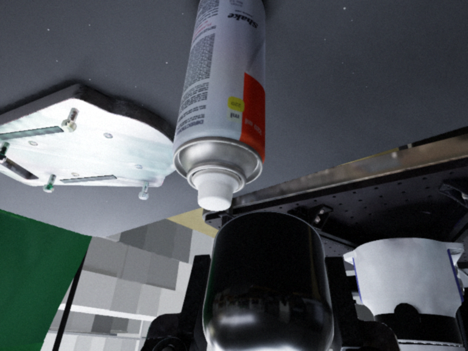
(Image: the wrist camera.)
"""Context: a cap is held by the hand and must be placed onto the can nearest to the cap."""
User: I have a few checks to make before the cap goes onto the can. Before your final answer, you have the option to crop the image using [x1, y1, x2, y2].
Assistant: [120, 81, 390, 351]
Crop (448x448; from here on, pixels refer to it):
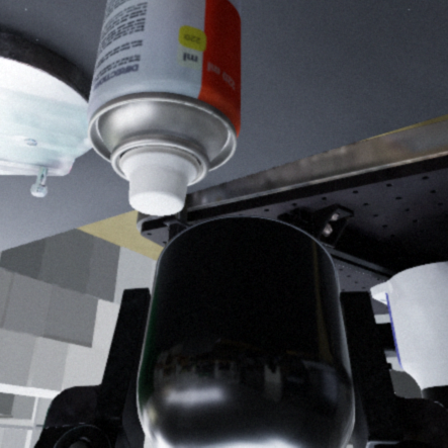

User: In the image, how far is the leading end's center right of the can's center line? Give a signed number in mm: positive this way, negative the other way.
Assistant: 28

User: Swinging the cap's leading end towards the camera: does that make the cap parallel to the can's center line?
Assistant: Yes

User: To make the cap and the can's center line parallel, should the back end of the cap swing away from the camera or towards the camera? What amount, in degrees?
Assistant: Away, 24°

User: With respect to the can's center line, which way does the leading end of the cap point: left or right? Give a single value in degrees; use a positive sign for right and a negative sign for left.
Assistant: 3

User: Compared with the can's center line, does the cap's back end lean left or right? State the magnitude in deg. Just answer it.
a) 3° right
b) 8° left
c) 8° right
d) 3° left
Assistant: d
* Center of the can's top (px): (156, 205)
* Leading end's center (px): (244, 282)
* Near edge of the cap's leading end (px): (255, 214)
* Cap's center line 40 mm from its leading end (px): (243, 417)
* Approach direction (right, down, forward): [0.05, -0.87, 0.50]

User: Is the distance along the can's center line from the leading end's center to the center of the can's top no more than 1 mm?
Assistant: No
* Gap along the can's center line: 23 mm
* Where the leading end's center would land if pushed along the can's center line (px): (244, 211)
